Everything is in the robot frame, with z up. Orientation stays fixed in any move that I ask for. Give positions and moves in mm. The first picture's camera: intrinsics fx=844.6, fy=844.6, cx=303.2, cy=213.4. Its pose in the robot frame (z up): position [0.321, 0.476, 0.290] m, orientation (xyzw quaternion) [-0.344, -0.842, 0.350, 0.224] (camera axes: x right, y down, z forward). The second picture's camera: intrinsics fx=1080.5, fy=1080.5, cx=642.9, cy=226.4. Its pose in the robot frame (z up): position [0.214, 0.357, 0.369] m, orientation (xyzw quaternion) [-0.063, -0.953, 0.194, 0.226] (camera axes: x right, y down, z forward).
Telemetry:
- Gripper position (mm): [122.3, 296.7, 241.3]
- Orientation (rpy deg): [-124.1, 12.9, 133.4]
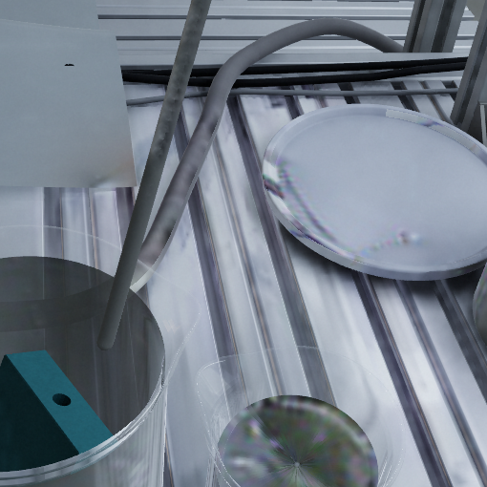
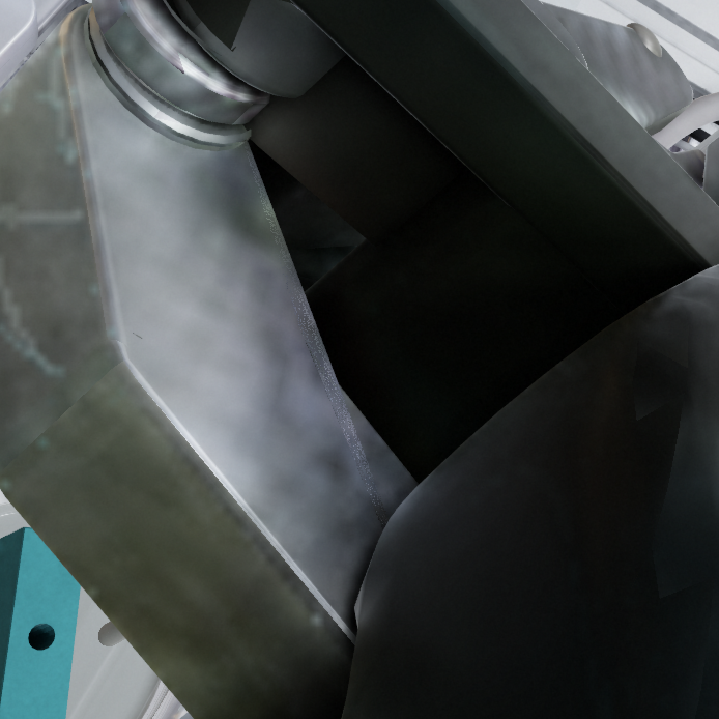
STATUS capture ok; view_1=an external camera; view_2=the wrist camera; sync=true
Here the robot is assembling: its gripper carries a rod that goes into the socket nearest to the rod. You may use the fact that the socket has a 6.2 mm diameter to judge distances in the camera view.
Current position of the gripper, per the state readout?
[122.3, 296.7, 241.3]
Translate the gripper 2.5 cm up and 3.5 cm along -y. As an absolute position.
[122.3, 261.7, 266.3]
